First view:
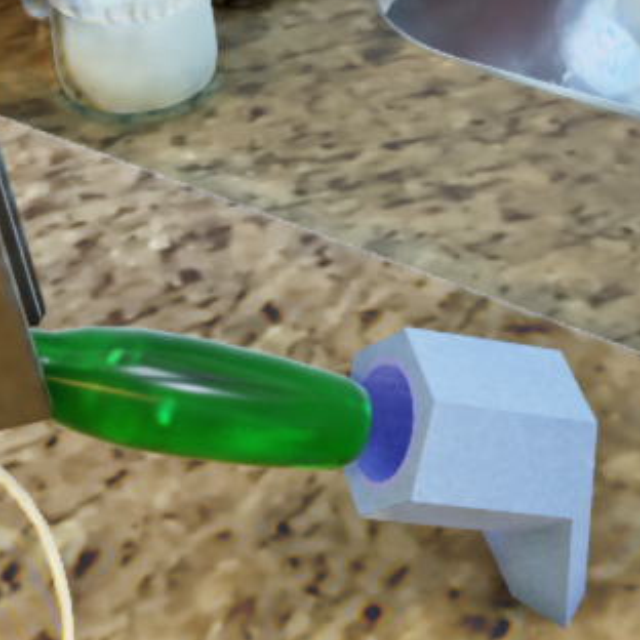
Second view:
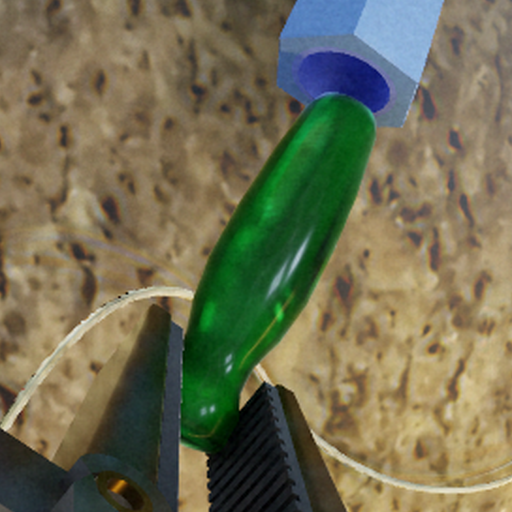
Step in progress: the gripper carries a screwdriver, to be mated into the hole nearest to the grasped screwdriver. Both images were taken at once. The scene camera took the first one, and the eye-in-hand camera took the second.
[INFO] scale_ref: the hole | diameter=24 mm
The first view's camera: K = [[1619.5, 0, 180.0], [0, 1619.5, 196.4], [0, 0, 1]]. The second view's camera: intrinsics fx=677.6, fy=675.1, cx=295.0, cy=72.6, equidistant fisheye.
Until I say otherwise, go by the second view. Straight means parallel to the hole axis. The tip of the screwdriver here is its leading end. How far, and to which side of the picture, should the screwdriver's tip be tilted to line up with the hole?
5° to the left
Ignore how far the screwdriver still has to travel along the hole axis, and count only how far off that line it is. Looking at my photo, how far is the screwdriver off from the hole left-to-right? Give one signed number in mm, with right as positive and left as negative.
+3.3 mm
